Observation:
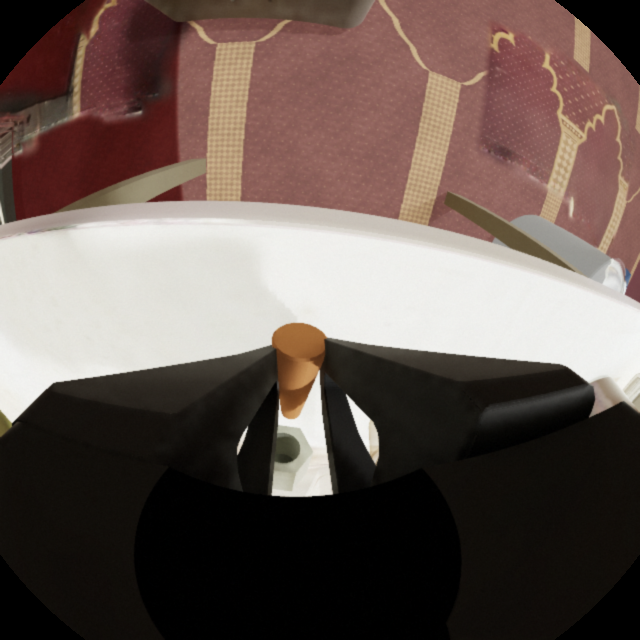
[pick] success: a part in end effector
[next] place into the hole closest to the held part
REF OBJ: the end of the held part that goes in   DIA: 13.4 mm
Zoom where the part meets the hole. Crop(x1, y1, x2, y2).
crop(200, 310, 410, 520)
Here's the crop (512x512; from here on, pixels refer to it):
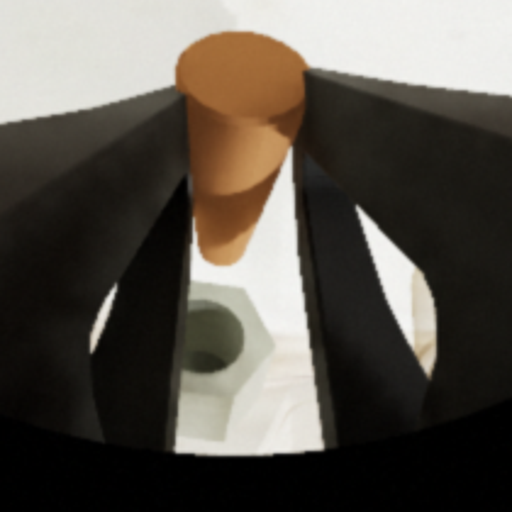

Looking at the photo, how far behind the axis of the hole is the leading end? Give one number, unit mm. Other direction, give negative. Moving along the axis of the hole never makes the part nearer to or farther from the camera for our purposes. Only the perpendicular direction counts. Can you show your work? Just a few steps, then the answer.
Leading end at [221, 250], hole at [202, 335]
Gap along the axis ≈ 18.1 mm
Pushed straight in, it lands at [214, 302]
Its miss has a component of 34.7 px away from the viewer
Scale that way ≈ 4.73 px/mm
Offset = 34.7 / 4.73 = 7.3 mm
Answer: 7.3

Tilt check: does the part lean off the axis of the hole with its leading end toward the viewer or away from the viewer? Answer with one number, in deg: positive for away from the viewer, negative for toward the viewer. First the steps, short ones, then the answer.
If it were straight, the part would be seen about 33° from end-on
It's seen about 33° from end-on
Its tail end leans 33 - 33 = 0°
Answer: 0

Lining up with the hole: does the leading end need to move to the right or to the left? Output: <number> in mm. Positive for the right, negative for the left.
-1.6
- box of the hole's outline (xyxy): [159, 299, 244, 373]
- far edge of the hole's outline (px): [206, 299]
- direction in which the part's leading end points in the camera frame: [-0.15, 0.79, 0.60]
